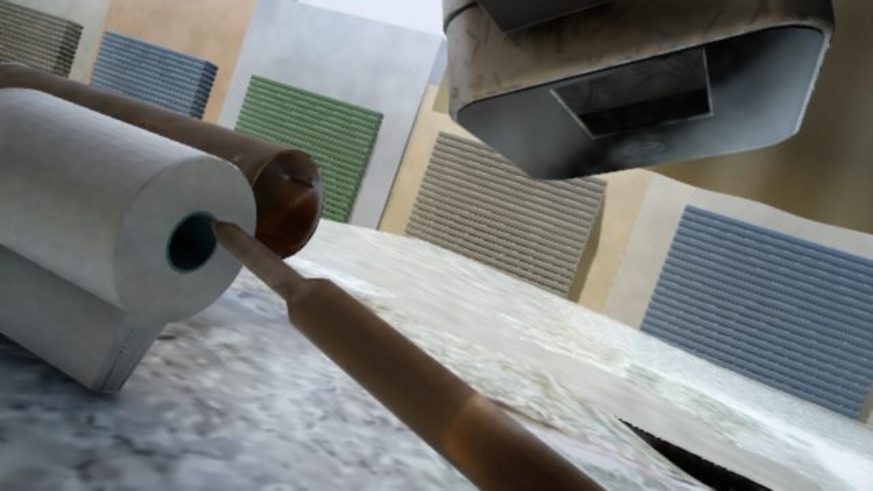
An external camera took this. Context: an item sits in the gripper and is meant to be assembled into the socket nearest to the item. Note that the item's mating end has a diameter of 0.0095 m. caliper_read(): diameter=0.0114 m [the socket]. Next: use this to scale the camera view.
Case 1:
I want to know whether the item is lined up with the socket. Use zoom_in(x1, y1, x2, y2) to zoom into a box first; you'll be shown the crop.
zoom_in(100, 20, 420, 340)
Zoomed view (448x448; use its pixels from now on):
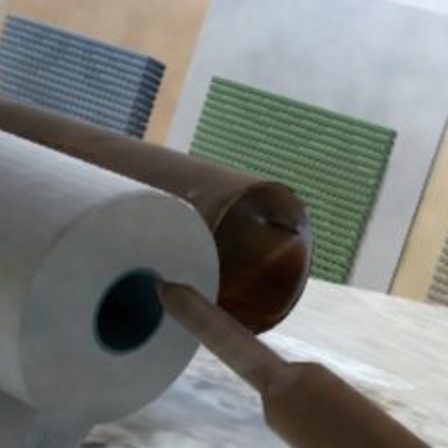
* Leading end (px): (152, 278)
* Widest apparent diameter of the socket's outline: 85 px
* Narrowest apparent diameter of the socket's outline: 59 px
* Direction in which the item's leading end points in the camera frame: [-0.74, -0.46, 0.49]
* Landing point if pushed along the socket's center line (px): (145, 275)
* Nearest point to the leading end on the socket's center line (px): (139, 315)
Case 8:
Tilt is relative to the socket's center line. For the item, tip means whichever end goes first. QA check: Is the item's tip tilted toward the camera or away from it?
The tip is tilted 9° away from the camera.
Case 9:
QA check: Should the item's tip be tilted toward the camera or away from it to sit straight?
The tip should be tilted 9° toward the camera.
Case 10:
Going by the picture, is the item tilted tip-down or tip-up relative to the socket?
tip-up
